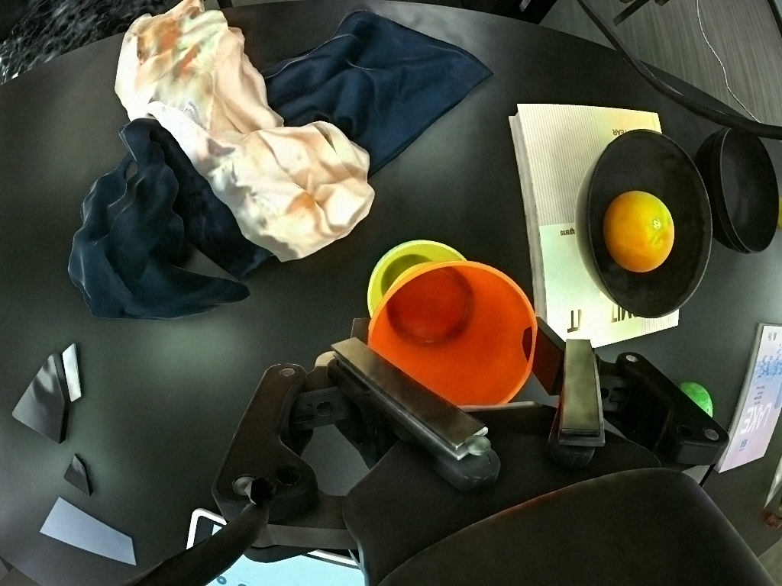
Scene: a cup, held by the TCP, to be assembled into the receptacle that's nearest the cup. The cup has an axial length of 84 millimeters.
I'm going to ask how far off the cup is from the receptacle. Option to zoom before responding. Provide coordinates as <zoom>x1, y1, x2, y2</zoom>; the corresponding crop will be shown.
<zoom>330, 200, 530, 400</zoom>
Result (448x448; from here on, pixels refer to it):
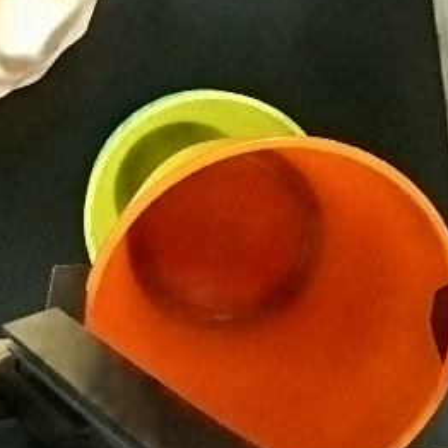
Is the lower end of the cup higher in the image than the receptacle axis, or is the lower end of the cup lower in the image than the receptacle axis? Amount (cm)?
Lower, 0.29 cm
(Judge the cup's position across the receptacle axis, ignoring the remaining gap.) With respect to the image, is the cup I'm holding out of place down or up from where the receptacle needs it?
down
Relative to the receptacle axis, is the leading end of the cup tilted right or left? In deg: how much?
Right, 1 deg
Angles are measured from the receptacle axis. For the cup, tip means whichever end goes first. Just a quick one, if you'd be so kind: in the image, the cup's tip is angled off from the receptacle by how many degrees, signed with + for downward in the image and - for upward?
-5°
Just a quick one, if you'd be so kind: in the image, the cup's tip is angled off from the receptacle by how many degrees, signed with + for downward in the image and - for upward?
-5°
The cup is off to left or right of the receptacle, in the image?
Right
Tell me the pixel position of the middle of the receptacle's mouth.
(213, 220)
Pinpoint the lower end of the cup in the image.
(224, 234)
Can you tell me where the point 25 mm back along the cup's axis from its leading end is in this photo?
(237, 257)
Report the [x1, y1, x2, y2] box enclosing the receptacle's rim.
[91, 99, 328, 337]
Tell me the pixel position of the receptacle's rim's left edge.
(90, 221)
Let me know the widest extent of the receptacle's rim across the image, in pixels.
242 px
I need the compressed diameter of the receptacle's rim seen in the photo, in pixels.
235 px
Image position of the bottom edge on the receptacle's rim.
(210, 338)
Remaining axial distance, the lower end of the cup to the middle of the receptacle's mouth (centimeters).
Unclear when looking along the axis: about 0.00 to 1.70 cm. A side view would settle it.
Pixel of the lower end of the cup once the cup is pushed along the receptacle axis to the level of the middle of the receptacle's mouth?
(219, 230)
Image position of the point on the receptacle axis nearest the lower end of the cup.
(217, 225)
